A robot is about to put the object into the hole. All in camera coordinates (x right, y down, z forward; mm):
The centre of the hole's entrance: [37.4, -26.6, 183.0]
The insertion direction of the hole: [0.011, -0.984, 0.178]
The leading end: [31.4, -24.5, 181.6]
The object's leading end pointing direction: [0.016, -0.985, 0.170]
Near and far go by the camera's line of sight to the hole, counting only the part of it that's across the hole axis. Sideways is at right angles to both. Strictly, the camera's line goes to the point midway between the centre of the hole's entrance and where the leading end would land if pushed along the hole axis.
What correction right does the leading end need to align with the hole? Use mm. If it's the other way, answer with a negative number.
5.6
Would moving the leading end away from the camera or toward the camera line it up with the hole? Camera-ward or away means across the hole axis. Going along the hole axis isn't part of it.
Away
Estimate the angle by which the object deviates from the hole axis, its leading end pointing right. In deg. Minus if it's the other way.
0
